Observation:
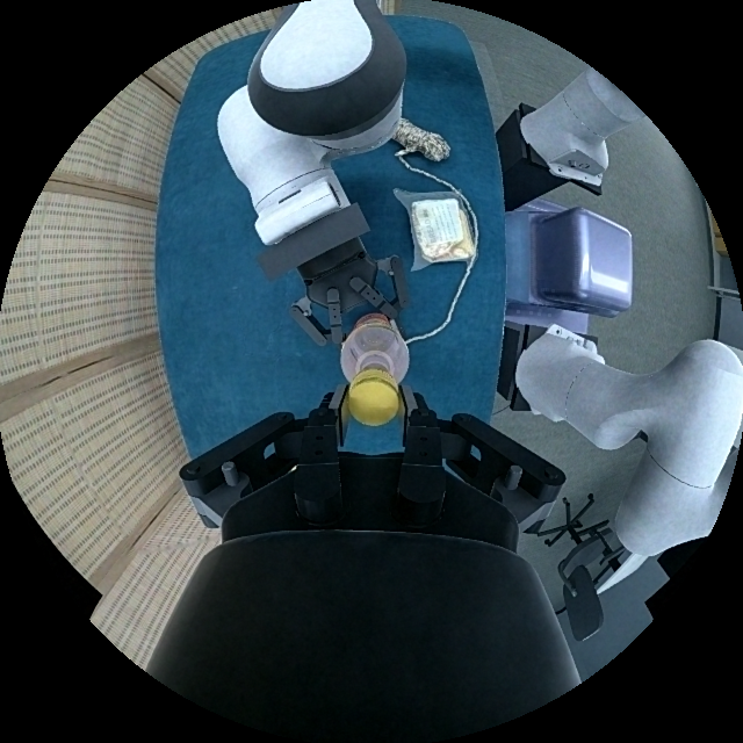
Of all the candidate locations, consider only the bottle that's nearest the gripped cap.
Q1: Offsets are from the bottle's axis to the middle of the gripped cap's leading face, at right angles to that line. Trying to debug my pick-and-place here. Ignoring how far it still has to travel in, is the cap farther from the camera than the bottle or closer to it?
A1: Closer
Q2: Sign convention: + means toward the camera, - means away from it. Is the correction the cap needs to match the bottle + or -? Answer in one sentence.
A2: The correction is -.
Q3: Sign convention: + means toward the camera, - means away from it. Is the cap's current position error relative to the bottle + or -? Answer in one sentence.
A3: The error is +.
